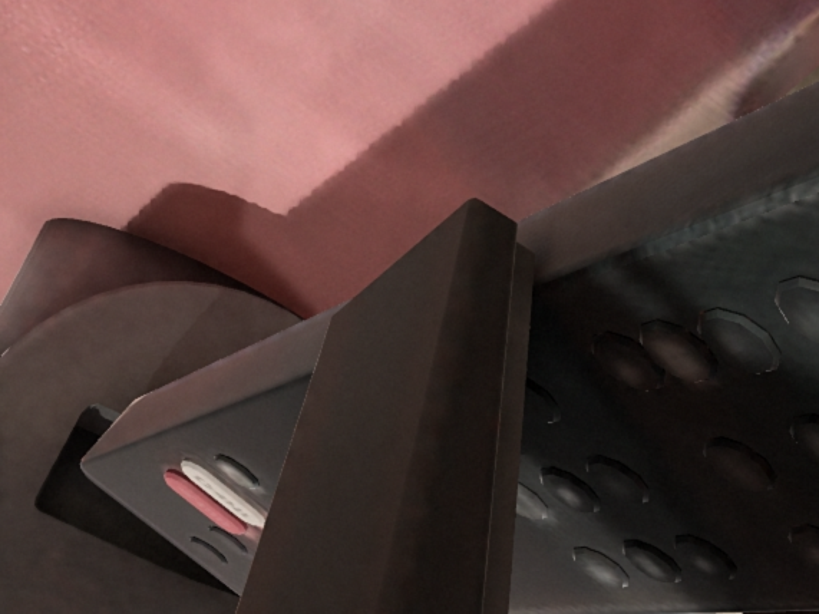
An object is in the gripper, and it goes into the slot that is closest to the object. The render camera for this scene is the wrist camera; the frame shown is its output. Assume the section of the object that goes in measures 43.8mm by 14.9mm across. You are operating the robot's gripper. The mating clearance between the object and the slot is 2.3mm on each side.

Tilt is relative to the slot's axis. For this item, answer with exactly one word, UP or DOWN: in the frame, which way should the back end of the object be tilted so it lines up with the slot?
UP
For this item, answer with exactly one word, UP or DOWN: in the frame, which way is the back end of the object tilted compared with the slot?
DOWN
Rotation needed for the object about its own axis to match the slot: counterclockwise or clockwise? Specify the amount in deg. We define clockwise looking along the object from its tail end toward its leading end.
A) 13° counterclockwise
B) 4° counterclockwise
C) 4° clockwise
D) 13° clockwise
A
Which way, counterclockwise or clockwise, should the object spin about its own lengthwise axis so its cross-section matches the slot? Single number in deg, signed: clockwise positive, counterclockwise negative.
-13
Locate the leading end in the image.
(205, 513)
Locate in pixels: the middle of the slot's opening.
(195, 513)
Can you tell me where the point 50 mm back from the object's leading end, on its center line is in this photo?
(350, 482)
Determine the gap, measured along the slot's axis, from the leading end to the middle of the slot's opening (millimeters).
3.5 mm
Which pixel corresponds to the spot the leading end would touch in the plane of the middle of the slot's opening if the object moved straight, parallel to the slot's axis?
(197, 516)
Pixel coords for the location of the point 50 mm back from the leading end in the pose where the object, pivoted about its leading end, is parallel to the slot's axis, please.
(347, 466)
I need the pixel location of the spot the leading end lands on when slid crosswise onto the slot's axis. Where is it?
(203, 510)
